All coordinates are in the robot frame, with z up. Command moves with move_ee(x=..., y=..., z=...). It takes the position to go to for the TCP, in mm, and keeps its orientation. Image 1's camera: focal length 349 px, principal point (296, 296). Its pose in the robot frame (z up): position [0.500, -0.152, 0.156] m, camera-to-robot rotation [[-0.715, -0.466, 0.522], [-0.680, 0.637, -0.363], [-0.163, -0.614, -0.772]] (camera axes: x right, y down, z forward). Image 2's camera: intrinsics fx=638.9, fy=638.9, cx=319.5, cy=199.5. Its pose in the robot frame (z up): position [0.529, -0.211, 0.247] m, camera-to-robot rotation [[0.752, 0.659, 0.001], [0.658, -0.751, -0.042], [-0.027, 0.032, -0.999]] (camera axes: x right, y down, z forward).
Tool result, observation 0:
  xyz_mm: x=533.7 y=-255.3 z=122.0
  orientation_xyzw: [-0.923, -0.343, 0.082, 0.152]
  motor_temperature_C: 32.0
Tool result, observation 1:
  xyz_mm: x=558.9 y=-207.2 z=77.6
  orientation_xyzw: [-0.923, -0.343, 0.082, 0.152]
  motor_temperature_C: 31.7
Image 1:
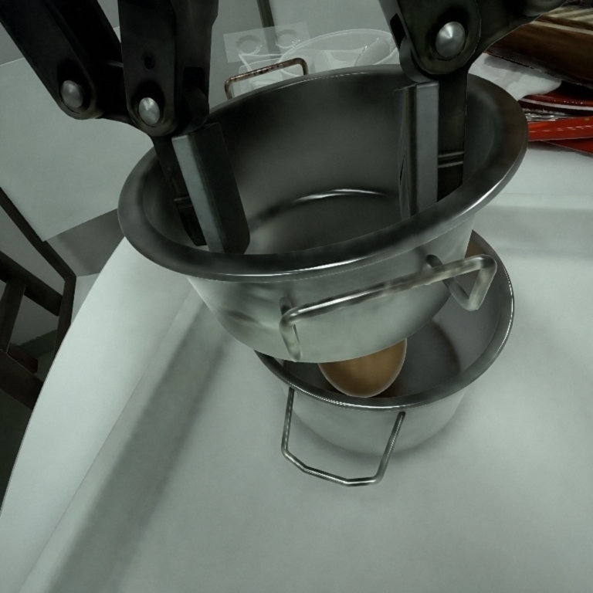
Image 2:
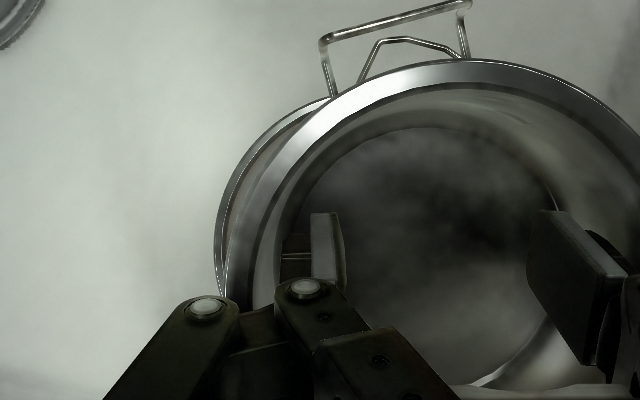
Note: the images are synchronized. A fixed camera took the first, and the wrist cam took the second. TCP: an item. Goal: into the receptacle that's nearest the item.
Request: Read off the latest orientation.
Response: [-0.923, -0.343, 0.082, 0.152]
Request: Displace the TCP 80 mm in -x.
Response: move_ee(x=478.9, y=-207.2, z=77.6)
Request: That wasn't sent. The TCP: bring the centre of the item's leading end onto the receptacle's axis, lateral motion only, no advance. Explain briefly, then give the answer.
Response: Now at x=558.9 y=-207.2 z=77.6
Move by x=-11.2 y=-7.8 z=0.0
x: 558.9 - 11.2 = 547.7
y: -207.2 - 7.8 = -215.0
z: 77.6 + 0.0 = 77.6
Final answer: move_ee(x=547.7, y=-215.0, z=77.6)
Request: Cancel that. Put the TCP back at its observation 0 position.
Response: move_ee(x=533.7, y=-255.3, z=122.0)
